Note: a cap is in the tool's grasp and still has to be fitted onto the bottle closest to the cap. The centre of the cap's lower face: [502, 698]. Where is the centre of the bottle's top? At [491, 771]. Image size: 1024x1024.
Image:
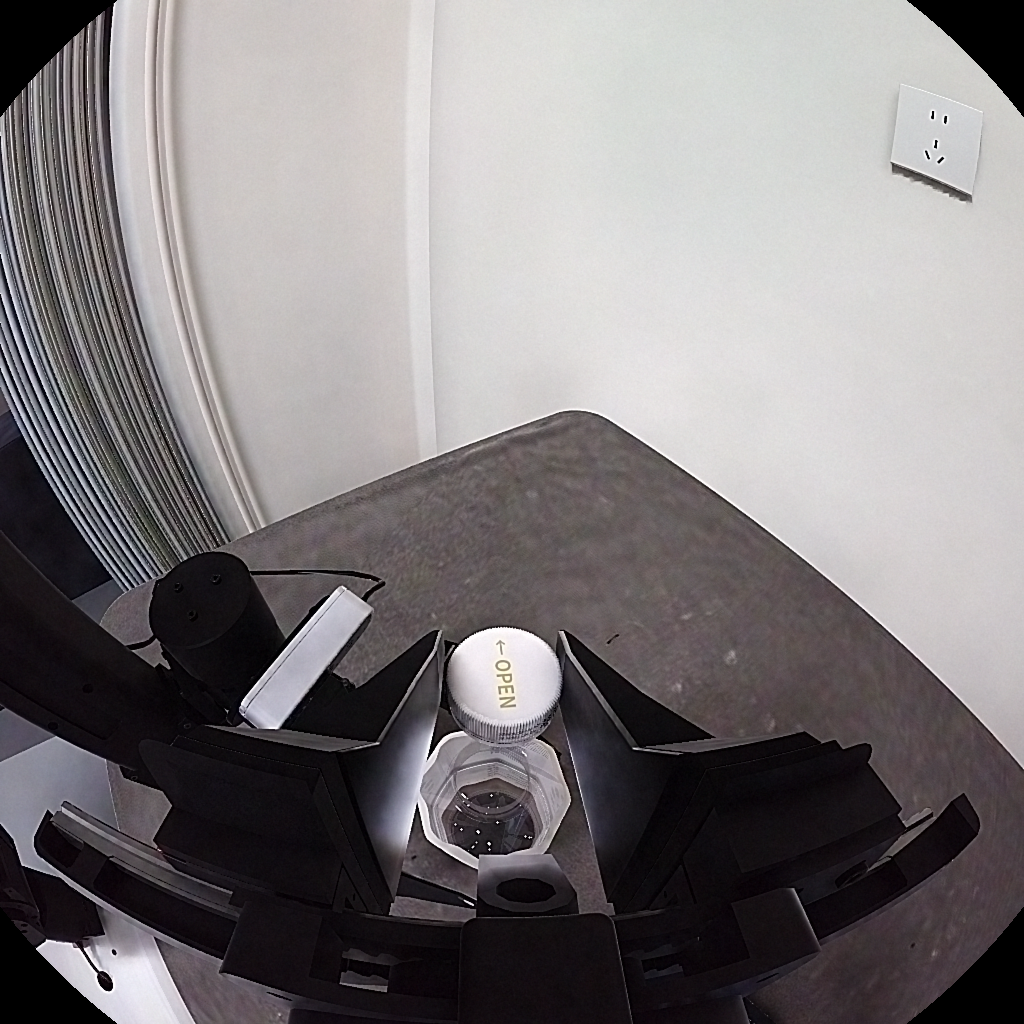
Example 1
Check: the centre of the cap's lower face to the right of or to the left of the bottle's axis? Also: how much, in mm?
3 mm right
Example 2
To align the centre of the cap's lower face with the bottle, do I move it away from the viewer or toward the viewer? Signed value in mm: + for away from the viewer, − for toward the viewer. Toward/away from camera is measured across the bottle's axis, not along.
-15
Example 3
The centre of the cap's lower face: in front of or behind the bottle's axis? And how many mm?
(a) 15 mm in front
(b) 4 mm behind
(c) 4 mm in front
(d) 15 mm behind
d
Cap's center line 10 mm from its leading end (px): [504, 682]
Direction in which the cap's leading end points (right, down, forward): [-0.06, 0.77, 0.64]
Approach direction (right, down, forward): [-0.03, 0.73, 0.68]
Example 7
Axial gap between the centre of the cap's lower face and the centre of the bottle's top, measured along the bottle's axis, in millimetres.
Can't tell exactly from nearly end-on: roughly 17 to 33 mm. A look from the side would settle it.
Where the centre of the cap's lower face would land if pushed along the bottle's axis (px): [501, 729]
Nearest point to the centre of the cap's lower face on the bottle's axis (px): [491, 748]
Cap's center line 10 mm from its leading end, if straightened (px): [503, 683]
